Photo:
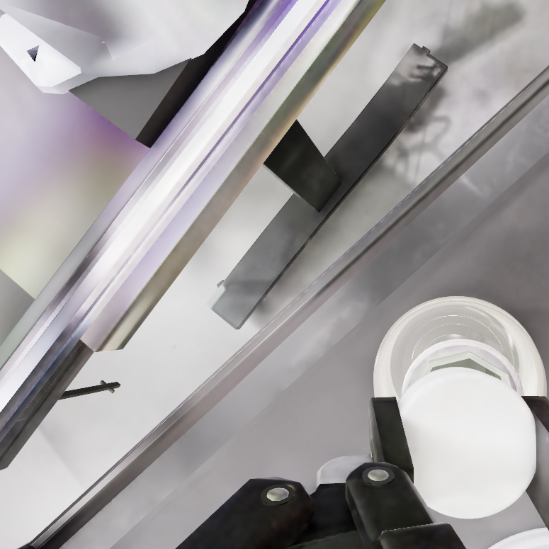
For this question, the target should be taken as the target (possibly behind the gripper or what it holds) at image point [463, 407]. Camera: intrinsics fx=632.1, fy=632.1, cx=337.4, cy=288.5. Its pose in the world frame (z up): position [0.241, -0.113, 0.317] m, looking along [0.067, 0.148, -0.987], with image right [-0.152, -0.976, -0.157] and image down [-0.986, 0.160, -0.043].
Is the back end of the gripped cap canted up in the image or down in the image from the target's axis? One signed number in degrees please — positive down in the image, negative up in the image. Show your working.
Leading end at (457, 435)
10 mm back along its center line: (464, 441)
If it were straight, that would be at (458, 442)
The difference has a component of 1.5 px up in the image
At about 4.22 px/mm, that's 1.5 / 4.22 = 0.4 mm
Its back end leans asin(0.4 / 10) = 2° that way, so its leading end points down in the image
Answer: -2

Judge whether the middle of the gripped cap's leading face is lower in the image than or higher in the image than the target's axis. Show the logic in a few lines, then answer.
Leading end at (457, 435), target at (463, 407)
Gap along the axis ≈ 6.8 mm
Pushed straight on, it lands at (456, 430)
Its miss has a component of 23.0 px down in the image
Scale that way ≈ 3.8 px/mm
Offset = 23.0 / 3.8 = 6.1 mm
Answer: lower

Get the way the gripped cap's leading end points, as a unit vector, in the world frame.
[-0.01, 0.15, -0.99]

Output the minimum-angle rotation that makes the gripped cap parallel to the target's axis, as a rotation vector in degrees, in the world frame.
[-8, -1, 0]

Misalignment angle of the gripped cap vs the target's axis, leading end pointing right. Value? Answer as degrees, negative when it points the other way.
-8

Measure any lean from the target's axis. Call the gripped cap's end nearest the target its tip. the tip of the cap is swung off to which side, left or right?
left

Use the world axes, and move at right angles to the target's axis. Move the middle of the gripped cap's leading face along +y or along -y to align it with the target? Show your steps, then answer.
Move right ≈ 1.7 mm, along [-0.15, -0.99, 0.00]
Move down in the image ≈ -6.0 mm, along [-0.99, 0.15, 0.00]
y: 1.7 × -0.99 + -6.0 × 0.15 = -2.6 mm
Answer: -y

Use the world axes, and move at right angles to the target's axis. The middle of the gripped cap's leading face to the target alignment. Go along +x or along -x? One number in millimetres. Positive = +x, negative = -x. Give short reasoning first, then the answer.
Move right ≈ 1.7 mm, along [-0.15, -0.99, 0.00]
Move down in the image ≈ -6.0 mm, along [-0.99, 0.15, 0.00]
x: 1.7 × -0.15 + -6.0 × -0.99 = 5.7 mm
Answer: 5.7

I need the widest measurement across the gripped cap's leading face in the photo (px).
139 px

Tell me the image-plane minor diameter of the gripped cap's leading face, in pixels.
134 px

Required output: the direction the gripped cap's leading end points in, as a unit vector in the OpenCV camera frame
[0.01, 0.08, 1.00]

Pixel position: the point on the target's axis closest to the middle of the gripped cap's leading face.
(464, 411)

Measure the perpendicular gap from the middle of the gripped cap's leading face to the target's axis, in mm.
6.3 mm
